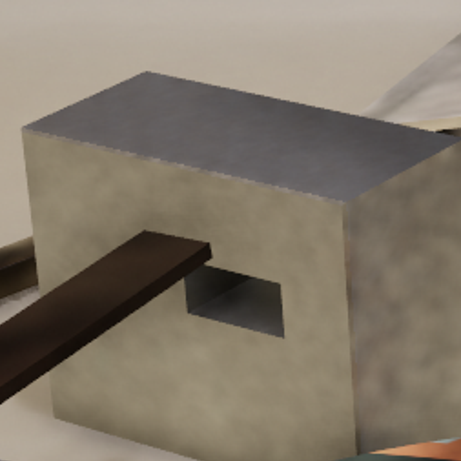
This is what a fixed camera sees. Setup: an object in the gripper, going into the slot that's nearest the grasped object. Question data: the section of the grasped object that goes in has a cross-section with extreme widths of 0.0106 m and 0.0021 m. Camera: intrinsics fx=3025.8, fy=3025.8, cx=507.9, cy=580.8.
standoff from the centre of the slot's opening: 7 mm
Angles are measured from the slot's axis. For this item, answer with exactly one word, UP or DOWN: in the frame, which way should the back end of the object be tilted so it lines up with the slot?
UP
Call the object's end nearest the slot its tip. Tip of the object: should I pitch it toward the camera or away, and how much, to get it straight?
Away, 4°
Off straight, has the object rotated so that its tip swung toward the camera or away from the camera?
Toward the camera
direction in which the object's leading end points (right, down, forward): [0.56, -0.51, 0.65]
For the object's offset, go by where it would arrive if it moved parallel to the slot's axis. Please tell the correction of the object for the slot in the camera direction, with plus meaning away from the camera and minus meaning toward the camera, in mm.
+3 mm
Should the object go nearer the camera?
No
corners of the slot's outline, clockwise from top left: [182, 259], [280, 283], [284, 338], [187, 313]
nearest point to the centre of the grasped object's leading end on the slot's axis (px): [199, 317]
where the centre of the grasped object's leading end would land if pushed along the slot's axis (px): [213, 224]
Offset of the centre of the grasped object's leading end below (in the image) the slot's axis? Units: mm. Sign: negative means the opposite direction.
-9
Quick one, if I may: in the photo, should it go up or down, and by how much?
Down, 9 mm
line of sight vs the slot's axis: 46°
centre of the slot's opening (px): [233, 298]
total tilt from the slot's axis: 7°
